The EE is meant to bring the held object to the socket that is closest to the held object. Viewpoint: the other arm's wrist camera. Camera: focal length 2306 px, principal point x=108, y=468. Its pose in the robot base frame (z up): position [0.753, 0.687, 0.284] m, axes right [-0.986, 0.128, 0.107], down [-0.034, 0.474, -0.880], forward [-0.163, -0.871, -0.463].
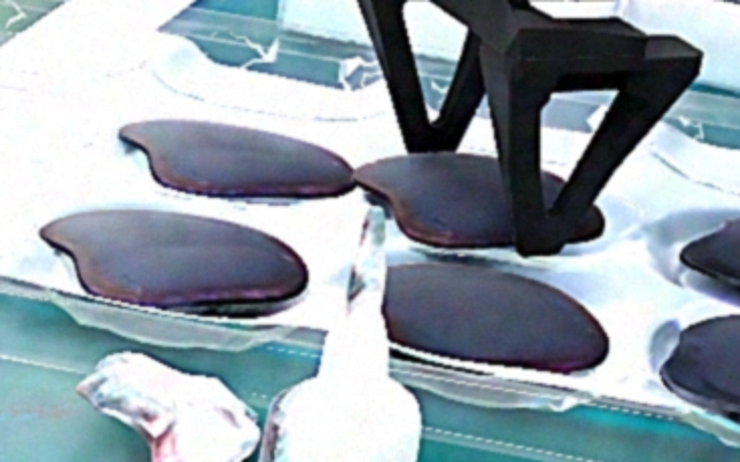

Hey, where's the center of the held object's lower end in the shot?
x=475, y=205

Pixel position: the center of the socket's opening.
x=508, y=202

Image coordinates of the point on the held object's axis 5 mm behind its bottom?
x=477, y=191

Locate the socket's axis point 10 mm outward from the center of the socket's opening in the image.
x=513, y=175

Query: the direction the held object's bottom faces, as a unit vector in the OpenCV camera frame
[-0.08, 0.87, 0.48]

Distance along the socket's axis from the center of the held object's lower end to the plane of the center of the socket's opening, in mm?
5.4 mm

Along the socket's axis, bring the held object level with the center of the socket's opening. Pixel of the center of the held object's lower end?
x=472, y=220

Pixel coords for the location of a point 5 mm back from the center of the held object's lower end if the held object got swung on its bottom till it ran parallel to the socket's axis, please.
x=478, y=191

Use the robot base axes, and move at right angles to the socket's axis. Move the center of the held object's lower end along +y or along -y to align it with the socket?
-y

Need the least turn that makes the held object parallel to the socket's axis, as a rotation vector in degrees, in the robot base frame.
[1, -1, 0]

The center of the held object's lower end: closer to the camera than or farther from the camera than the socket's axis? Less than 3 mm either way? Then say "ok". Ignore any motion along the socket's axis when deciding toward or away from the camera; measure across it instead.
Closer

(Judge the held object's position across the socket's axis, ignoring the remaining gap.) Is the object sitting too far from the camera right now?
No

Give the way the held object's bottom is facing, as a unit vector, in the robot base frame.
[-0.03, -0.01, -1.00]

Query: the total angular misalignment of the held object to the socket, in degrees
2
